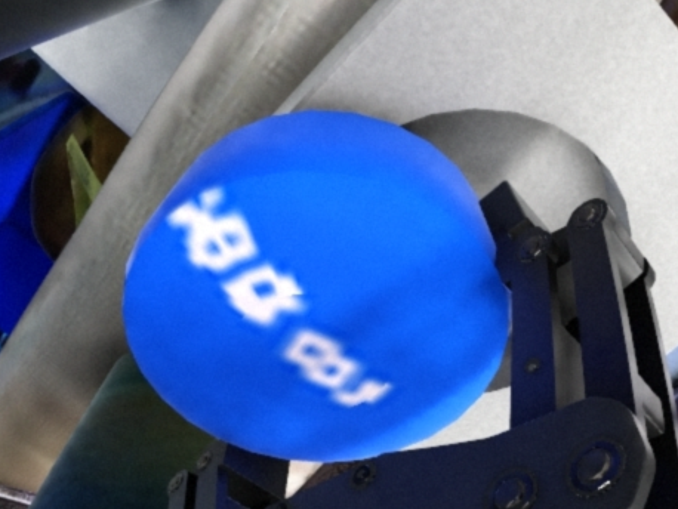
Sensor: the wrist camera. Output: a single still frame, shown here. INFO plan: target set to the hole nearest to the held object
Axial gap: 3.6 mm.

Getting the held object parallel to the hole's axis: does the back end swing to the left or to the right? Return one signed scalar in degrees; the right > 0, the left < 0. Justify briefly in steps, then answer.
Leading end at (322, 268)
30 mm back along its center line: (313, 361)
If it were straight, that would be at (302, 359)
The difference has a component of 10.9 px to the right
At about 5.62 px/mm, that's 10.9 / 5.62 = 1.9 mm
Its back end leans asin(1.9 / 30) = 4° that way, so its leading end points to the left
Final answer: -4
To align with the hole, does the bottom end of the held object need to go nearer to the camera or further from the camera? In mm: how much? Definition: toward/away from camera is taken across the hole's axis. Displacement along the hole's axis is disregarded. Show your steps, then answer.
Leading end at (322, 268), hole at (467, 274)
Gap along the axis ≈ 3.6 mm
Pushed straight in, it lands at (324, 259)
Its miss has a component of 13.4 px nearer to the camera
Scale that way ≈ 3.71 px/mm
Offset = 13.4 / 3.71 = 3.6 mm
Final answer: further, 3.6 mm
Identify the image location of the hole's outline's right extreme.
(628, 270)
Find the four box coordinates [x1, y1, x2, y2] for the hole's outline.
[296, 110, 630, 395]
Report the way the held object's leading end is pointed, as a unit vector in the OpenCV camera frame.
[0.06, -0.35, 0.93]
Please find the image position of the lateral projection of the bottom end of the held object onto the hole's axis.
(468, 283)
